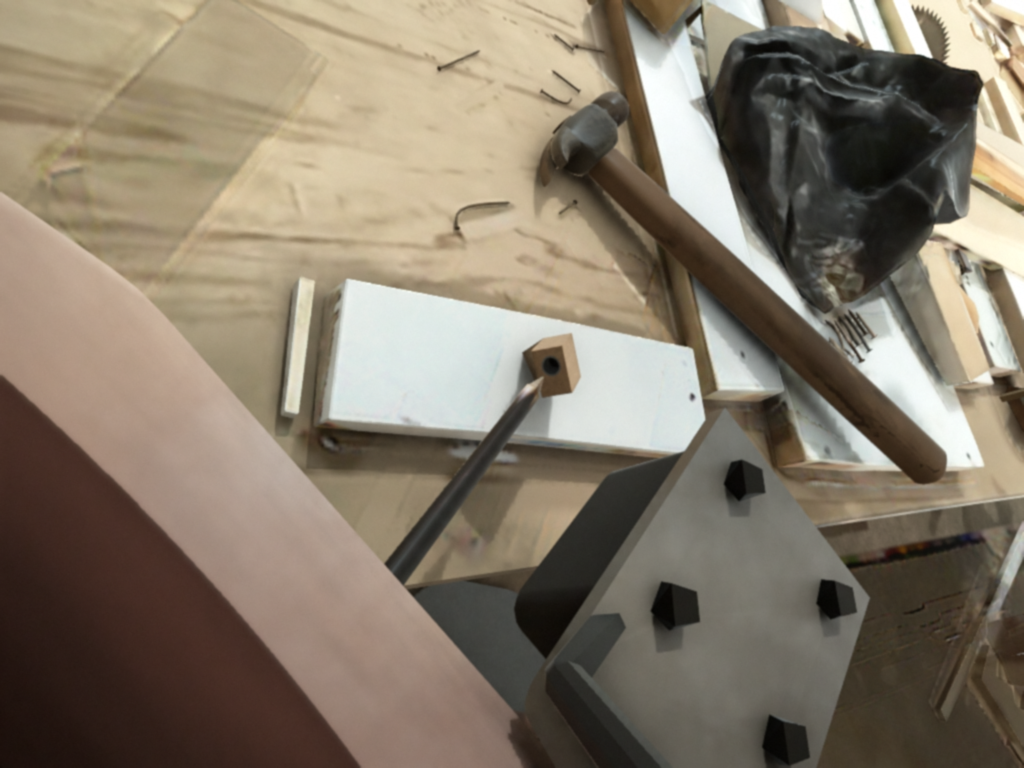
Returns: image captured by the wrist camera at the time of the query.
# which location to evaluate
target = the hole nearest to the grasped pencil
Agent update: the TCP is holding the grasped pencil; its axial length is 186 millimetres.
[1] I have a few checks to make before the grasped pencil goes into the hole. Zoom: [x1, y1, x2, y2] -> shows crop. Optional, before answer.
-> [490, 330, 590, 430]
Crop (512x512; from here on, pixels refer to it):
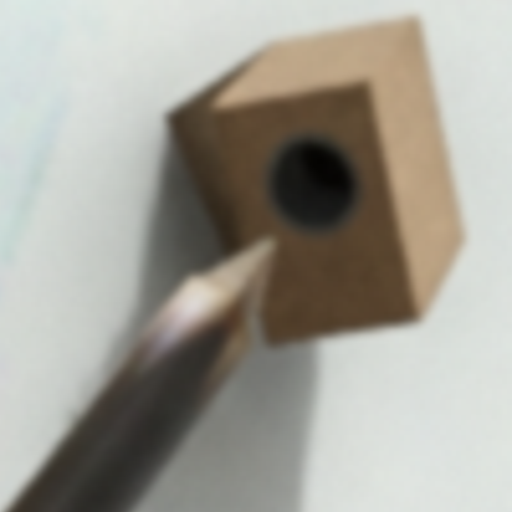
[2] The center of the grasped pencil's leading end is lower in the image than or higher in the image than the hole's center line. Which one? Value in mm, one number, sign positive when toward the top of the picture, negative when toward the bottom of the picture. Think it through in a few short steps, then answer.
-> Leading end at [272, 242], hole at [312, 184]
Gap along the axis ≈ 8.9 mm
Pushed straight in, it lands at [292, 214]
Its miss has a component of 31.4 px toward the bottom of the picture
Scale that way ≈ 11.96 px/mm
Offset = 31.4 / 11.96 = 2.6 mm
Answer: -2.6
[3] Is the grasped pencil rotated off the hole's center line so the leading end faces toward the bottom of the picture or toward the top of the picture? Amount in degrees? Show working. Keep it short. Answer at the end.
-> Leading end at [272, 242]
30 mm back along its center line: [138, 416]
If it were straight, that would be at [192, 350]
The difference has a component of 73.4 px toward the bottom of the picture
At about 13.54 px/mm, that's 73.4 / 13.54 = 5.4 mm
Its back end leans asin(5.4 / 30) = 10° that way, so its leading end points toward the top of the picture
Answer: up, 10°
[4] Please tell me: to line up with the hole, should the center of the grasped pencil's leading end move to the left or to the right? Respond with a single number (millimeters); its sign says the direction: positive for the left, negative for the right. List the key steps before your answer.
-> Leading end at [272, 242], hole at [312, 184]
Gap along the axis ≈ 8.9 mm
Pushed straight in, it lands at [292, 214]
Its miss has a component of 19.2 px to the left
Scale that way ≈ 12.18 px/mm
Offset = 19.2 / 12.18 = 1.6 mm
Answer: -1.6
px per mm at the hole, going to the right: 12.2
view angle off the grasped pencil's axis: 31°
